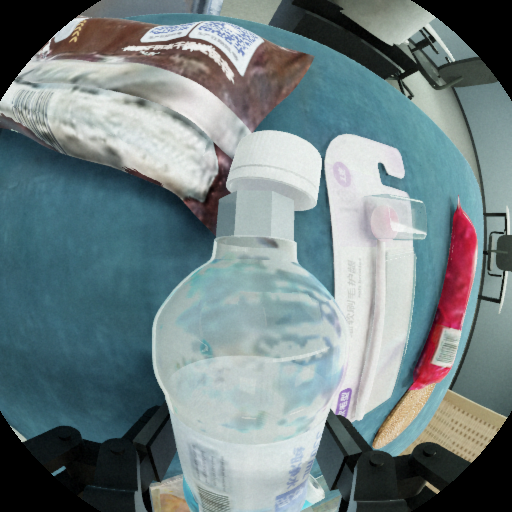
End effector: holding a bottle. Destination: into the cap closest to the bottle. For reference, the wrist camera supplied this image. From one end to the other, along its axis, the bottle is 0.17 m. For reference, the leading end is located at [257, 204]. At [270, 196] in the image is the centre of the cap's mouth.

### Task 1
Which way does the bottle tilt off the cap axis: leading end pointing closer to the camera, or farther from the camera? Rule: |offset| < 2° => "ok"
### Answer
Farther
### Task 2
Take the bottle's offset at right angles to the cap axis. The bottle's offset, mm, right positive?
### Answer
-4 mm
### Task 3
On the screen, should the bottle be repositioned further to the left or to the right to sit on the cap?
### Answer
It should be repositioned further to the right.
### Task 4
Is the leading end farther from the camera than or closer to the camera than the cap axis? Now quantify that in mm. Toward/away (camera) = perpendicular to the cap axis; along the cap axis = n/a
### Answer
0 mm
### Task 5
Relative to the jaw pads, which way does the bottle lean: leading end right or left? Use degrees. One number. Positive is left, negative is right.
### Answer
0
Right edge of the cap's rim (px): [310, 206]
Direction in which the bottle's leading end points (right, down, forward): [0.04, -1.00, 0.08]
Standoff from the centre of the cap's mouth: 4 mm
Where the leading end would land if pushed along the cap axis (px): [259, 193]
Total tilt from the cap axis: 11°
